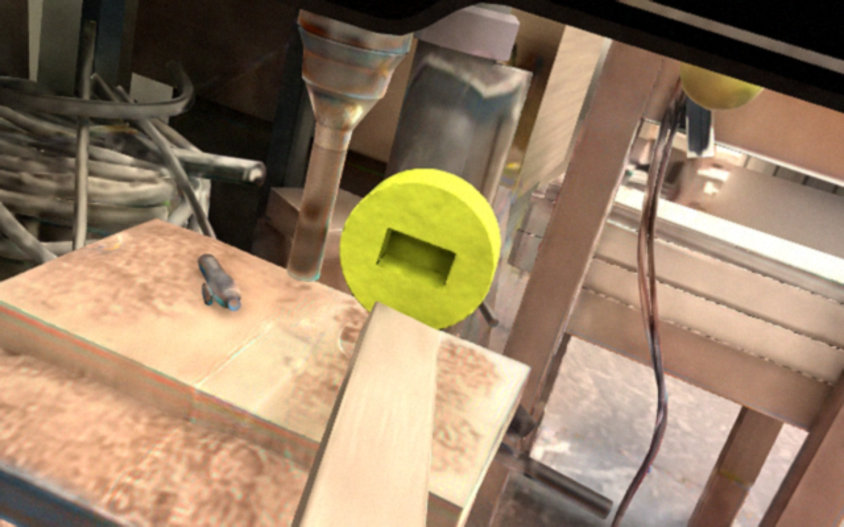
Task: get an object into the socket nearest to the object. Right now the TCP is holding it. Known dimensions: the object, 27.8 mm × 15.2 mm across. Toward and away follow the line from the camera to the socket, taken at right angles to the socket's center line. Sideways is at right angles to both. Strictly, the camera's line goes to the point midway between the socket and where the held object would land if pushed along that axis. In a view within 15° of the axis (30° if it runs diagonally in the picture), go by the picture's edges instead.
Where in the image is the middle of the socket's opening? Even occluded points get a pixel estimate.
[415, 259]

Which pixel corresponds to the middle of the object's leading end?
[400, 332]

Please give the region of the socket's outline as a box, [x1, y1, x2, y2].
[375, 227, 456, 290]

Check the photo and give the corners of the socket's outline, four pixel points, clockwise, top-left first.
[387, 227], [456, 253], [442, 290], [375, 265]

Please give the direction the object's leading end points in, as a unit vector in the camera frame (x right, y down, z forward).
[0.05, -0.27, 0.96]

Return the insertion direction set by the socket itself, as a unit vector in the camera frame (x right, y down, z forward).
[0.19, -0.32, 0.93]

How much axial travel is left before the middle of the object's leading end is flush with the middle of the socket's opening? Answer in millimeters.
34.3 mm

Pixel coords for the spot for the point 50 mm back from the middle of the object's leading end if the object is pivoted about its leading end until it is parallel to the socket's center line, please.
[367, 394]

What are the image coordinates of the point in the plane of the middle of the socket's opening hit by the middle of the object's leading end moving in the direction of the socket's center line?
[417, 300]

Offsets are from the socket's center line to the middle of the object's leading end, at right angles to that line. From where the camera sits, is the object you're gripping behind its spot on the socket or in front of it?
Behind

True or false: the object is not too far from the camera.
False

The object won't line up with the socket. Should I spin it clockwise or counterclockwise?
Spin it 7.5° counterclockwise.

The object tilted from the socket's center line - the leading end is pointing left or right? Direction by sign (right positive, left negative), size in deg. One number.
-5.5

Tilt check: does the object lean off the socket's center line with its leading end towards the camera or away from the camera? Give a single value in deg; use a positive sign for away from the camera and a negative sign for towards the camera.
6.5

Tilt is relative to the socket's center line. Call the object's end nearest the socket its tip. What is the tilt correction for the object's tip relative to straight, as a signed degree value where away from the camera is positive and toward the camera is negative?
-6.5°

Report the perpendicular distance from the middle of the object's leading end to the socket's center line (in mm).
18.4 mm
